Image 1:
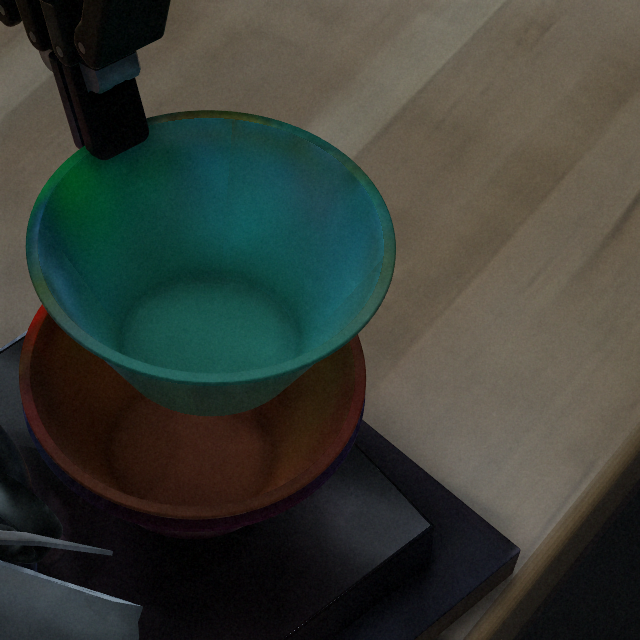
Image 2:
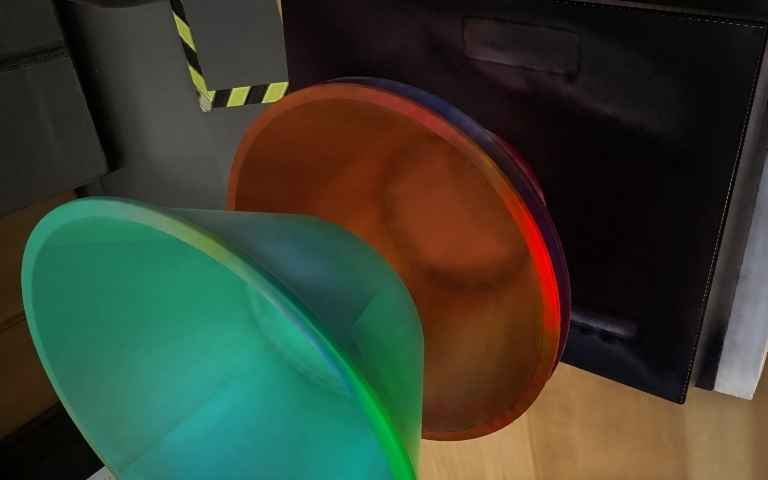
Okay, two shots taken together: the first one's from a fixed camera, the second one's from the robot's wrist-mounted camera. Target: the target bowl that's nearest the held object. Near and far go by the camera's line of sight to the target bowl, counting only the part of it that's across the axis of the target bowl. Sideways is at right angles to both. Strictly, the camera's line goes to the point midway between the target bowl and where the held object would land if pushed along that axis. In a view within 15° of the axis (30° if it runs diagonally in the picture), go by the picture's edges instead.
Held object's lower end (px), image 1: (209,347)
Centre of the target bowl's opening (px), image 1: (193,370)
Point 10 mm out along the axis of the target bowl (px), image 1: (193,353)
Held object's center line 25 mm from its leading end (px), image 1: (210,299)
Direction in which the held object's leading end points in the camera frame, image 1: [-0.05, 0.65, 0.76]
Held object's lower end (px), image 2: (331,308)
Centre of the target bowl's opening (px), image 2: (369,278)
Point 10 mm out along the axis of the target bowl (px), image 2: (349,294)
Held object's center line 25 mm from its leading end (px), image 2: (280,357)
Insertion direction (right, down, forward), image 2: [0.55, -0.42, 0.72]
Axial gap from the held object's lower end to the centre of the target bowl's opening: 14 mm
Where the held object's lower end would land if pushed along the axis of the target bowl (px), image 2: (359,285)
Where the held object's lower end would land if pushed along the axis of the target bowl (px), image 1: (208,371)
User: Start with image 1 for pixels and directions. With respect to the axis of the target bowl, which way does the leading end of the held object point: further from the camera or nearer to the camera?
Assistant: Nearer
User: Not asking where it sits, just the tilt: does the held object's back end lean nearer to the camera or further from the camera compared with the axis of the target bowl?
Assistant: Further
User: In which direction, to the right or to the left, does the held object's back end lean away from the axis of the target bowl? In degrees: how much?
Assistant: 1° left
